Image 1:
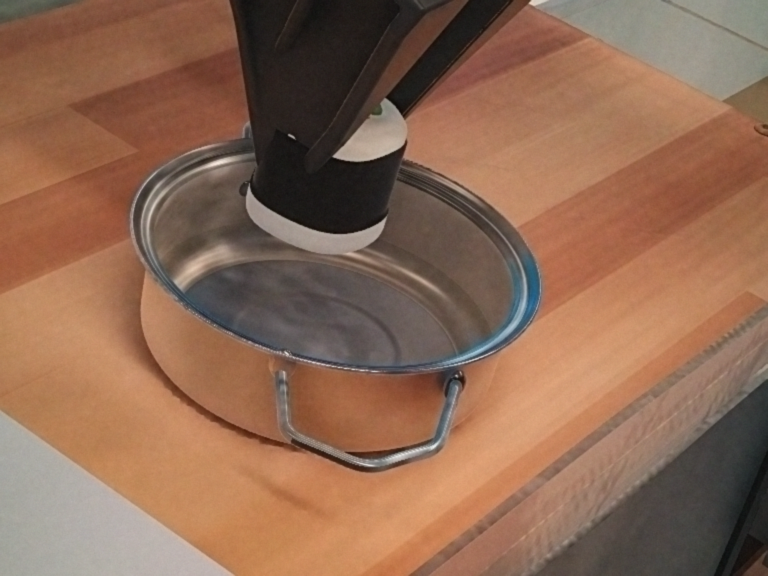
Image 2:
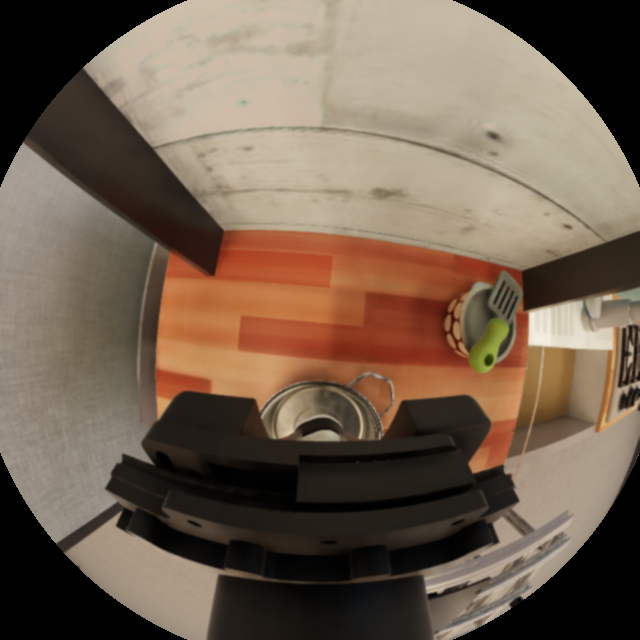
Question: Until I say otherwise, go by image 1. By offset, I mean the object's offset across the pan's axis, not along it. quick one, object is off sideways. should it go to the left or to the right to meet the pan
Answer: to the right

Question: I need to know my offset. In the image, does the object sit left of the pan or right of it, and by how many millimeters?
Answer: Left of it, 7 mm

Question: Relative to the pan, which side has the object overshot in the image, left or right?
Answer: Left

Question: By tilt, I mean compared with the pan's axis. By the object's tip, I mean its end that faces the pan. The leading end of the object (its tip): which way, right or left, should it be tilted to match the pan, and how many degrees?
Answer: Right, 3°

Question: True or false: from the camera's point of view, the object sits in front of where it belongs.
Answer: False

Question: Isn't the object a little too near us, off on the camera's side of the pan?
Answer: No

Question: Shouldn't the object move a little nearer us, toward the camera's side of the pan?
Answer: Yes
